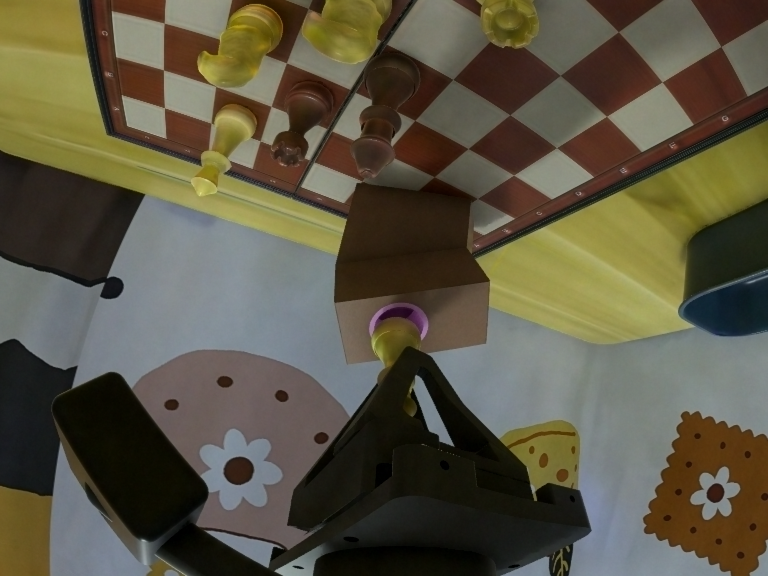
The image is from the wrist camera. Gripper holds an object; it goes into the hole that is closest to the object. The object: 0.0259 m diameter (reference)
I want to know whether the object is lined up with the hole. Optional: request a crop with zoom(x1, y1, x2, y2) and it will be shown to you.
zoom(330, 280, 430, 380)
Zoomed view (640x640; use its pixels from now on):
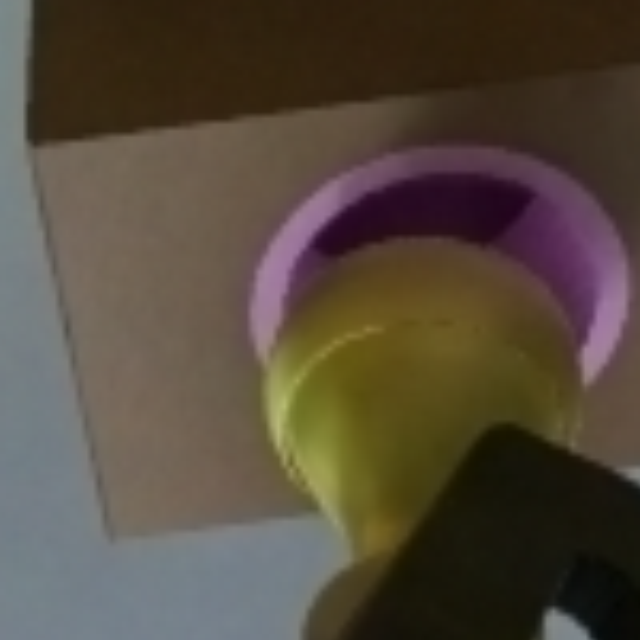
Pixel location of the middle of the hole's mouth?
(441, 307)
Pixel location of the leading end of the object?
(424, 354)
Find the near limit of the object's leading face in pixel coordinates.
(397, 232)
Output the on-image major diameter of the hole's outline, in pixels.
318 px
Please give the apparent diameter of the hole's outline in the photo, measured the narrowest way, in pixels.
255 px
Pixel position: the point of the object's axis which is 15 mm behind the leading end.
(424, 472)
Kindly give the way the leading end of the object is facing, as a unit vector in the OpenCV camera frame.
[0.03, -0.51, 0.86]
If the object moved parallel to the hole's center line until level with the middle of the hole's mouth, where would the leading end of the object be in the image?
(420, 333)
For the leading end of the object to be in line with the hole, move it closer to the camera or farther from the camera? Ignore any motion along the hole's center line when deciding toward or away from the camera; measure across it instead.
closer
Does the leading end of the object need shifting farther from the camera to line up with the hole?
no
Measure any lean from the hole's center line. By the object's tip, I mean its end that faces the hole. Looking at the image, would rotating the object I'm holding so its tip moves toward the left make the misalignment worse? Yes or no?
No
